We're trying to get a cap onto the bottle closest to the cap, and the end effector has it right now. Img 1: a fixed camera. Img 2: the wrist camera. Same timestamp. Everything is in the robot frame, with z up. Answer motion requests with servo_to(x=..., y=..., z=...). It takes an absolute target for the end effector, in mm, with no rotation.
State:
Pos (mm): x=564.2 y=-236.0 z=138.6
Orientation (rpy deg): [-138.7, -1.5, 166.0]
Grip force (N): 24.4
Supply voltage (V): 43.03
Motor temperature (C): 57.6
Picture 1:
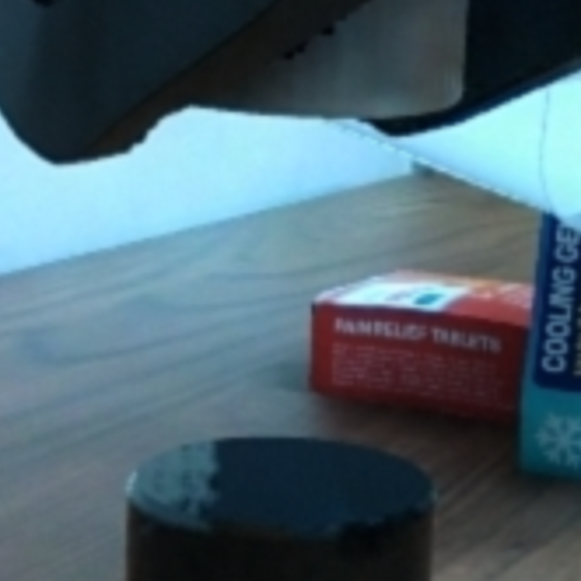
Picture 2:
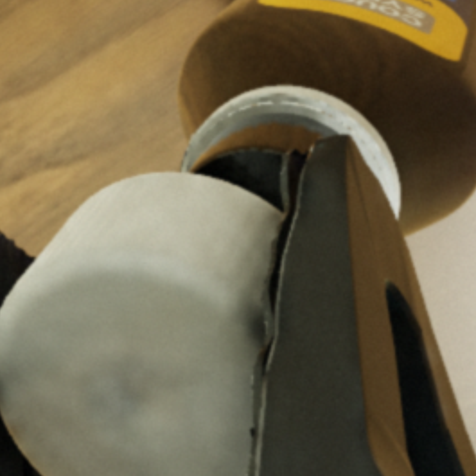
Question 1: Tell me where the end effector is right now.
x=564.2 y=-236.0 z=138.6
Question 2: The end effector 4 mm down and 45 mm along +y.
servo_to(x=564.2, y=-191.0, z=134.6)
